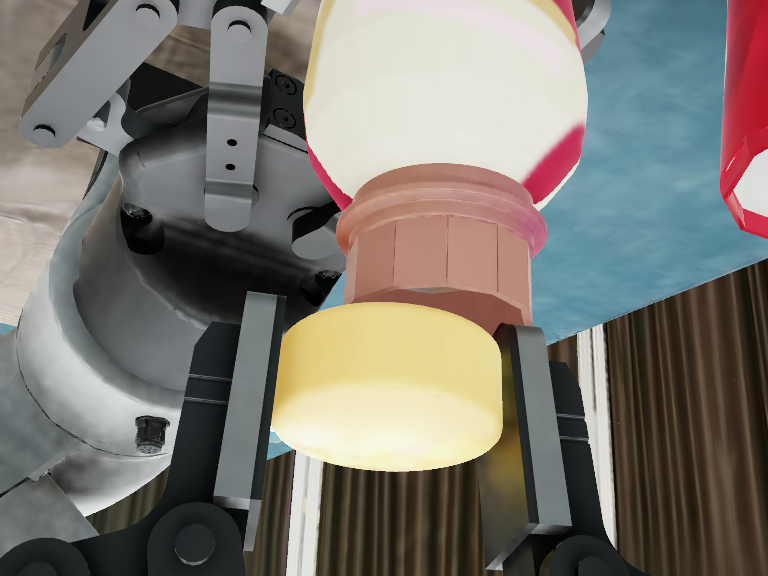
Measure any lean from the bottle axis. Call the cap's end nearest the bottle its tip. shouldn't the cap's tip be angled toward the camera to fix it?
yes

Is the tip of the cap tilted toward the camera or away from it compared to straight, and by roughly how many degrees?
Away from the camera, 7°

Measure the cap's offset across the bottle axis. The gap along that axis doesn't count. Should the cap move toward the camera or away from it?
toward

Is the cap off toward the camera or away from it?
away

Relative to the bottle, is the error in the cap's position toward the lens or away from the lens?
Away from the lens

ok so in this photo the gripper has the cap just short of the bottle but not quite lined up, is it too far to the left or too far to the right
too far to the left

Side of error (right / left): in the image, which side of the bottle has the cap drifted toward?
Left

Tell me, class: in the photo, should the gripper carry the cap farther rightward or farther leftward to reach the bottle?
It should carry it farther rightward.
